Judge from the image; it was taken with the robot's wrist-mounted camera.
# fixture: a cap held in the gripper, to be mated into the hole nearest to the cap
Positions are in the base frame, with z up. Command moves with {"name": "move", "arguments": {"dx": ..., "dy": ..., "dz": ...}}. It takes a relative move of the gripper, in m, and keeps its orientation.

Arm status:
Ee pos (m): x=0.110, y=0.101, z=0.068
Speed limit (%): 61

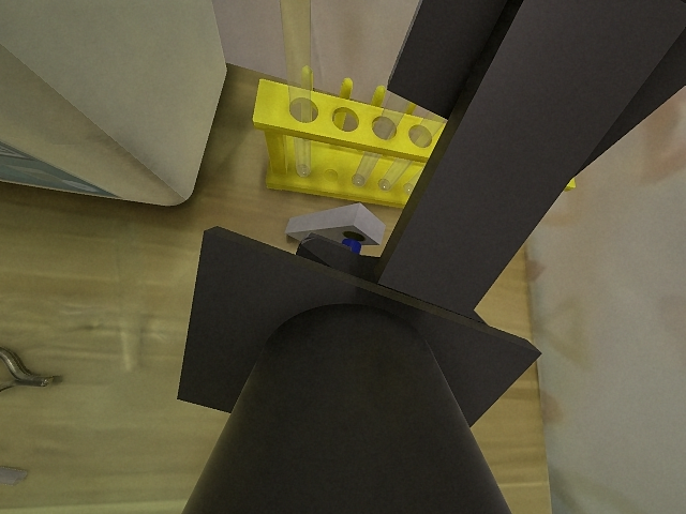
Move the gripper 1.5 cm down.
{"name": "move", "arguments": {"dx": 0.000, "dy": 0.000, "dz": -0.015}}

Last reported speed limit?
61%
